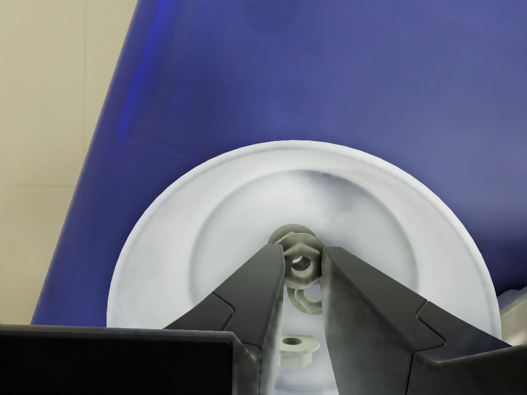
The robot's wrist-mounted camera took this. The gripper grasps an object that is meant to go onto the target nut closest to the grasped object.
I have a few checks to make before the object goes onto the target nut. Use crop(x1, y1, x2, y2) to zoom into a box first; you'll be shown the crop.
crop(240, 200, 340, 300)
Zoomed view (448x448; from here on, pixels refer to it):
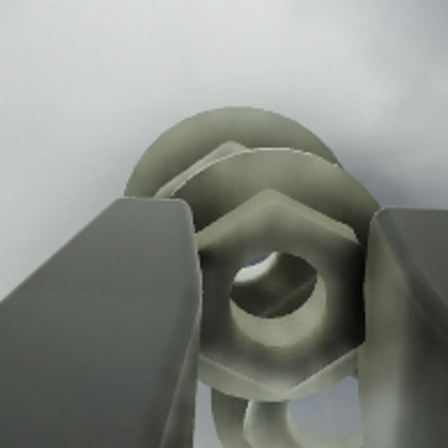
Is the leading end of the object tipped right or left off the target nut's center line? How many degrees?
Left, 6 degrees
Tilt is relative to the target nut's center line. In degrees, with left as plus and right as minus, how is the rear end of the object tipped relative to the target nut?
-6°
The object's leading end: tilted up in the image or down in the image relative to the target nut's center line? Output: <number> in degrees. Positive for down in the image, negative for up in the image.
-6
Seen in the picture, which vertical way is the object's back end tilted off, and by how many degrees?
Down, 6°
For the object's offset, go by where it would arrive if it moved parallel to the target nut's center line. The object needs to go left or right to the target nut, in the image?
Left
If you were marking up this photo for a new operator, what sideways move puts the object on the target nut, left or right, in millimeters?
Left, 2.0 mm
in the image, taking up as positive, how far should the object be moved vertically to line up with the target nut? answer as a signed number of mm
+1.1 mm
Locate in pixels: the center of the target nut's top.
(236,238)
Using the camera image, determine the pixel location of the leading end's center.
(270,272)
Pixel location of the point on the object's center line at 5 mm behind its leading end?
(278,299)
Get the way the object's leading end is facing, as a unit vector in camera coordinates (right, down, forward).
[0.00, -0.15, 0.99]
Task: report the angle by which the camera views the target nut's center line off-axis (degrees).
9 degrees
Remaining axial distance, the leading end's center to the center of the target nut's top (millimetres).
Hard to tell when looking along the axis: roughly 0 to 7 mm. A side view would settle it.
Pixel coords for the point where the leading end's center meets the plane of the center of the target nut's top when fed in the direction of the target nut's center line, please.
(271,259)
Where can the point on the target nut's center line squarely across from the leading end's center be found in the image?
(234,250)
